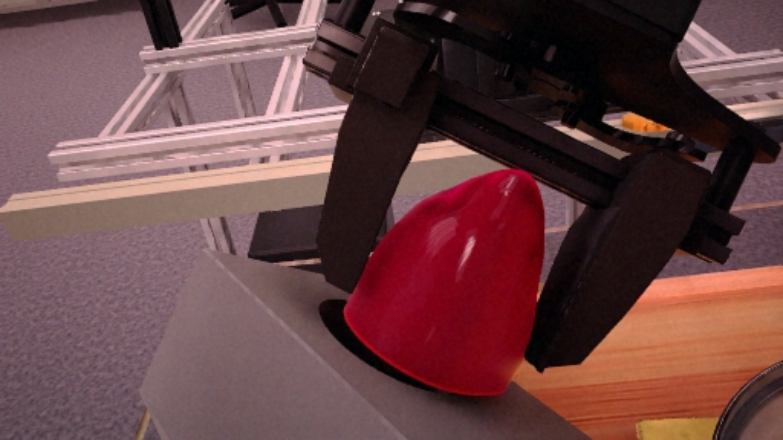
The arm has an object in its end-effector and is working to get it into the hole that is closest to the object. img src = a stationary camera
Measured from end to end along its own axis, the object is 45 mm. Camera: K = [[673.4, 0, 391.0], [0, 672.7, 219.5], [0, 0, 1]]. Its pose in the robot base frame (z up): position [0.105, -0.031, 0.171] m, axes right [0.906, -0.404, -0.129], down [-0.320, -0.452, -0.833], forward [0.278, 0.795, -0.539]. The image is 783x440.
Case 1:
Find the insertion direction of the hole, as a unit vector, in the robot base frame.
[-0.64, -0.14, -0.76]

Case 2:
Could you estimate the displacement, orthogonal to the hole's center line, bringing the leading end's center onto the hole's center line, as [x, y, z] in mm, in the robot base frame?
[-2.2, 3.7, 1.1]

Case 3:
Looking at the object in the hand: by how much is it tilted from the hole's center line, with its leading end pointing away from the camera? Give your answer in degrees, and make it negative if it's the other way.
1

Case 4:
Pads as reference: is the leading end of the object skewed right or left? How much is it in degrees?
0°

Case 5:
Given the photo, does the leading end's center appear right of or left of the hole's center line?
Right

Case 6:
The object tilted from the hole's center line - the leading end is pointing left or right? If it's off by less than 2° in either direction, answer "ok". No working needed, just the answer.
ok

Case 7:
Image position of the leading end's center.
(422, 348)

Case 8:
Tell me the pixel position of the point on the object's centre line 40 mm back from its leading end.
(502, 188)

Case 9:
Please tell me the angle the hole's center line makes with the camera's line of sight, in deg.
74°

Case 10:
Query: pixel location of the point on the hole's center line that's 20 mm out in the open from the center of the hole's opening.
(440, 268)

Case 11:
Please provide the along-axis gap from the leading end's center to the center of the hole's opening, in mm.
2.2 mm

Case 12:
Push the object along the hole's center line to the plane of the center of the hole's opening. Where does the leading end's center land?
(418, 356)
